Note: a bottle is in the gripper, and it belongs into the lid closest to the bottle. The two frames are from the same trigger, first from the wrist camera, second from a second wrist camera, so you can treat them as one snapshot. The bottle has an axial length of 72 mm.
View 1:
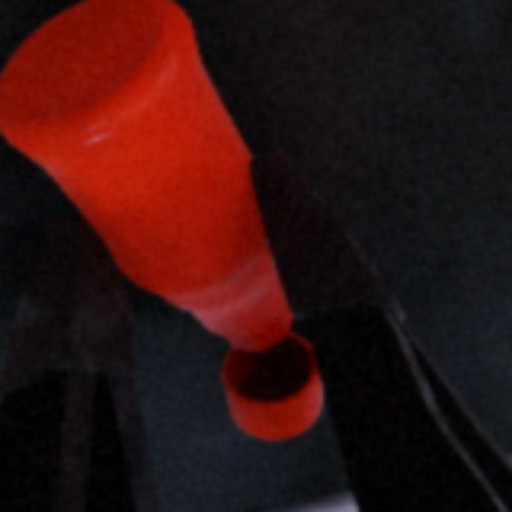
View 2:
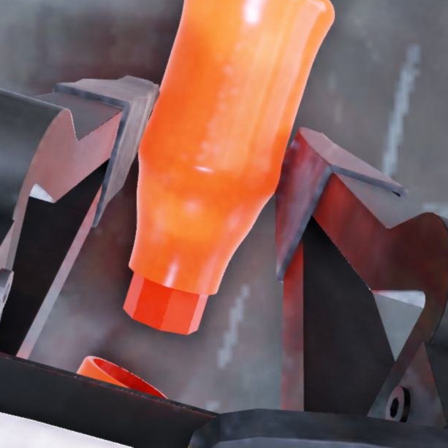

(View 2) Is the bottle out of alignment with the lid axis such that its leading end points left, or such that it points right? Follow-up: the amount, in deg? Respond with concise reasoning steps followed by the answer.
Leading end at (160, 319)
50 mm back along its center line: (233, 85)
If it were straight, that would be at (277, 111)
The difference has a component of 49.6 px left
At about 4.83 px/mm, that's 49.6 / 4.83 = 10.3 mm
Its back end leans asin(10.3 / 50) = 12° that way, so its leading end points right
Final answer: Right, 12°

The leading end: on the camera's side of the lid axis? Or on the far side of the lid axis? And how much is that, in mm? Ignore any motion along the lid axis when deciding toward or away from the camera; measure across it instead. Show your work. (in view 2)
View 2: leading end at (160, 319), lid at (130, 380)
View 1: leading end at (258, 317), lid at (269, 366)
Let g be the gap along the axis, d the offset away from view 2's camera, and s the offset to the right in view 2
s ≈ -0.8 mm
In view 2 it looks 13.3 mm out along the axis: 0.99 g + 0.15 d = 13.3
In view 1 it looks 9.7 mm out along the axis: 0.65 g + 0.75 d - 0.15 s = 9.7
Solving: g = 13.2 mm, d = 1.3 mm
Final answer: Far side, 1.3 mm

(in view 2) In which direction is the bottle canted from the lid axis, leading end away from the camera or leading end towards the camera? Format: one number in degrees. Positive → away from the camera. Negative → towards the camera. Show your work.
If it were straight, the bottle would be seen about 86° from end-on
It's seen about 75° from end-on
Its back end leans 86 - 75 = 11° towards the camera, so its leading end points away from the camera
Final answer: 11

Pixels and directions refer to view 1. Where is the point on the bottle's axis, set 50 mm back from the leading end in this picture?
(149, 154)

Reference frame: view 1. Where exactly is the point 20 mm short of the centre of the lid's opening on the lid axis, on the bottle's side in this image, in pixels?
(257, 298)

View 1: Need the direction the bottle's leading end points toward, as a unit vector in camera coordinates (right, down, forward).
[0.37, 0.61, 0.70]

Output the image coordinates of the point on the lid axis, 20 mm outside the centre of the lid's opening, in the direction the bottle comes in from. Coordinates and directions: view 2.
(179, 292)

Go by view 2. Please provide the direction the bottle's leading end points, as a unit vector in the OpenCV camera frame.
[-0.30, 0.95, 0.07]

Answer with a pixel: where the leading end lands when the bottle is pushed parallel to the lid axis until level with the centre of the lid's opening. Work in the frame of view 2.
(127, 377)

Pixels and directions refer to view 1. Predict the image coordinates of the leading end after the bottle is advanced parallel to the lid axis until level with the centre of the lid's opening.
(266, 361)

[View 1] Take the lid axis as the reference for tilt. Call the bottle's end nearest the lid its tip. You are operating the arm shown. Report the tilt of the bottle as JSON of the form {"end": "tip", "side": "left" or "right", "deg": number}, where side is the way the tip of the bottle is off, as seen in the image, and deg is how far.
{"end": "tip", "side": "right", "deg": 14}

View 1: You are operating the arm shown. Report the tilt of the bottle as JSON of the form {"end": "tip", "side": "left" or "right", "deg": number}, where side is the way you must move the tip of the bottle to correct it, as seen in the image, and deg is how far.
{"end": "tip", "side": "left", "deg": 14}

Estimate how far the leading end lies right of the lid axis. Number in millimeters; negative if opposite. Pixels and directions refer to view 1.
-0.5
